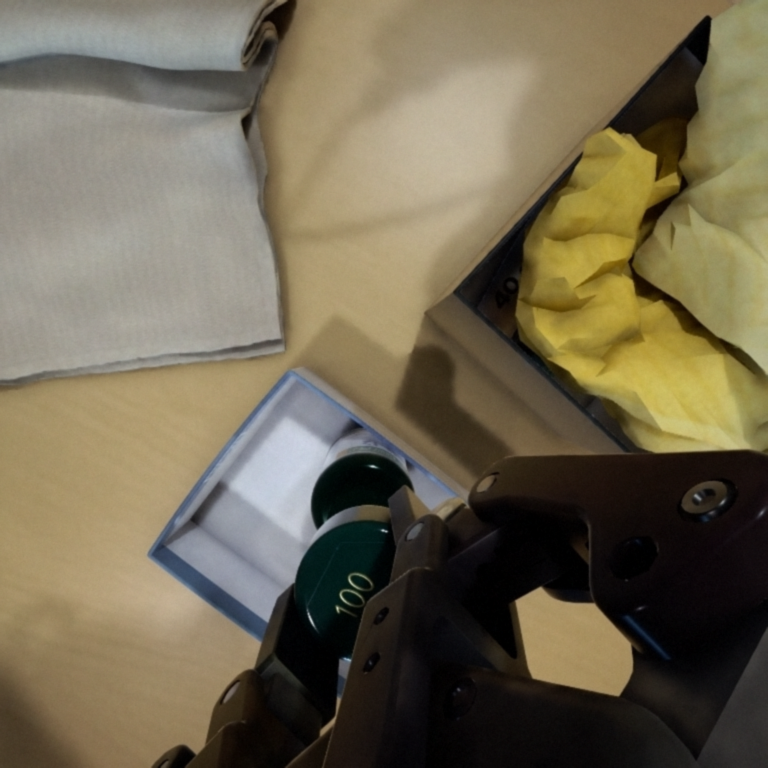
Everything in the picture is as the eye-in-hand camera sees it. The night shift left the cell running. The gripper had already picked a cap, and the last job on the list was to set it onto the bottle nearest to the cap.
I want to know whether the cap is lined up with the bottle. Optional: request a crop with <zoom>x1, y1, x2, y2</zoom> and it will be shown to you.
<zoom>220, 380, 510, 670</zoom>
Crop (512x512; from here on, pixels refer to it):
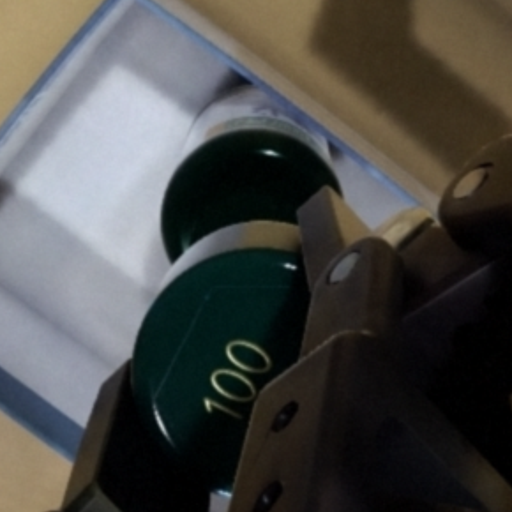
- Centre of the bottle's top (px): [252, 256]
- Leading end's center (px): [264, 332]
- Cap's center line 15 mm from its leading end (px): [259, 372]
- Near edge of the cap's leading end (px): [267, 219]
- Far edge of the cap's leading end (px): [261, 445]
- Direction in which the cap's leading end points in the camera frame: [0.02, -0.04, 1.00]
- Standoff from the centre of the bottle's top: 58.3 mm
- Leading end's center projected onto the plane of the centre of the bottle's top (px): [264, 225]
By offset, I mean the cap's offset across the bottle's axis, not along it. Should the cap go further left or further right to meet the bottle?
left
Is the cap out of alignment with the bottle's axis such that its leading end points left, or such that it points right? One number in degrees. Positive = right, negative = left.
2.5
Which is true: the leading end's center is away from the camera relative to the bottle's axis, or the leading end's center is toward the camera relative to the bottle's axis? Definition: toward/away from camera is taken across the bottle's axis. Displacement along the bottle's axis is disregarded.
Toward
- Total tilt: 3.1°
